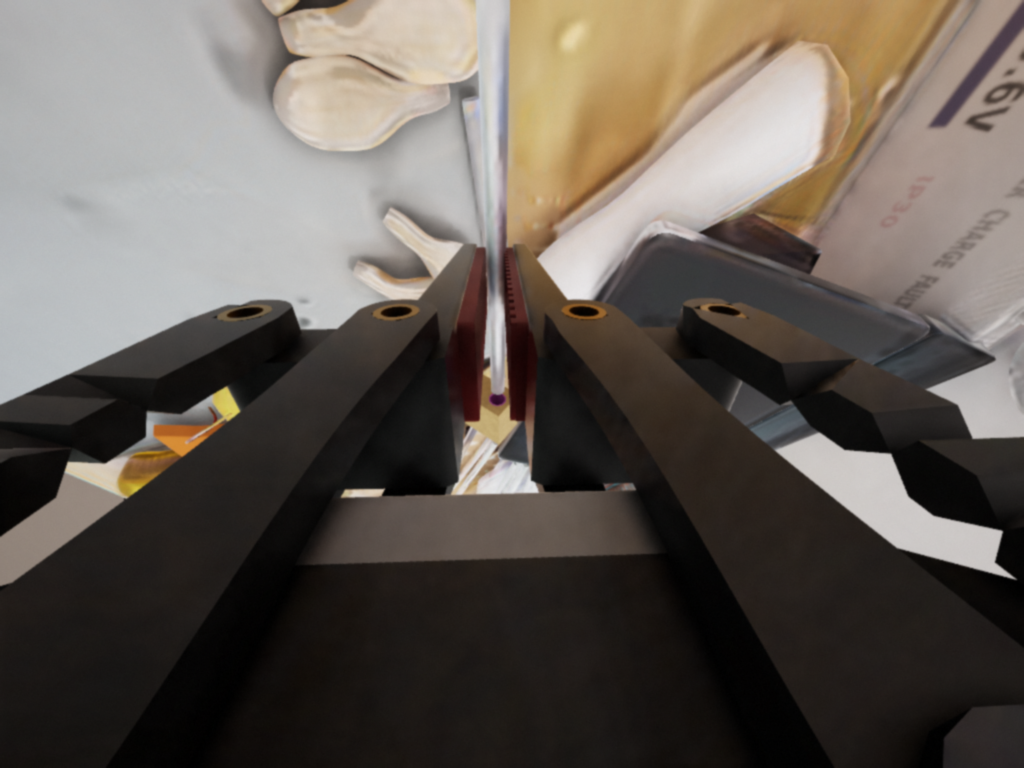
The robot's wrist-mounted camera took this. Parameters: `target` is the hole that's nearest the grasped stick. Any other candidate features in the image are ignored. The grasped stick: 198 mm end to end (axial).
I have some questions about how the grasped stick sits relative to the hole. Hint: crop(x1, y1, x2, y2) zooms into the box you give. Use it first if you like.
crop(450, 320, 550, 420)
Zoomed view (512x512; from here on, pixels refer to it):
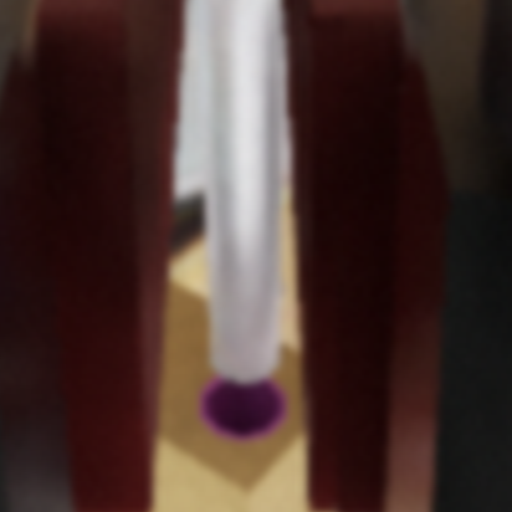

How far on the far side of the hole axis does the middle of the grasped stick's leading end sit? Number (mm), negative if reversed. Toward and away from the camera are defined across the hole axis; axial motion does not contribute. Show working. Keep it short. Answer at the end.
Leading end at x=245, y=356, hole at x=243, y=405
Gap along the axis ≈ 11.0 mm
Pushed straight in, it lands at x=246, y=422
Its miss has a component of 17.2 px closer to the camera
Scale that way ≈ 7.46 px/mm
Offset = 17.2 / 7.46 = 2.3 mm
Final answer: -2.3

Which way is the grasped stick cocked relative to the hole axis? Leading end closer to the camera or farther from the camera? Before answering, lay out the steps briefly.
Leading end at x=245, y=356
30 mm back along its center line: x=242, y=155
If it were straight, that would be at x=241, y=137
The difference has a component of 16.8 px closer to the camera
At about 7.92 px/mm, that's 16.8 / 7.92 = 2.1 mm
Its rear end leans asin(2.1 / 30) = 4° that way, so its leading end points farther from the camera
Final answer: farther

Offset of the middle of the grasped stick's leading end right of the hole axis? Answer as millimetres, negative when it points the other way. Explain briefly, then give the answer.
Leading end at x=245, y=356, hole at x=243, y=405
Gap along the axis ≈ 11.0 mm
Pushed straight in, it lands at x=246, y=422
Its miss has a component of 2.5 px right
Scale that way ≈ 9.43 px/mm
Offset = 2.5 / 9.43 = 0.3 mm
Final answer: +0.3

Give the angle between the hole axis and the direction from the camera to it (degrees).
38

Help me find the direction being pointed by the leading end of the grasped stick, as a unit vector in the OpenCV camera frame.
[-0.03, 0.60, 0.80]

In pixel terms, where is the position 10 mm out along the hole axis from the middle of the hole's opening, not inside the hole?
x=242, y=344

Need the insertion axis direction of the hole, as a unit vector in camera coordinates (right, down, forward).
[-0.02, 0.65, 0.76]

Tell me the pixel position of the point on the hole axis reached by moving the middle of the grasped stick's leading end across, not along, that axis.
x=242, y=338
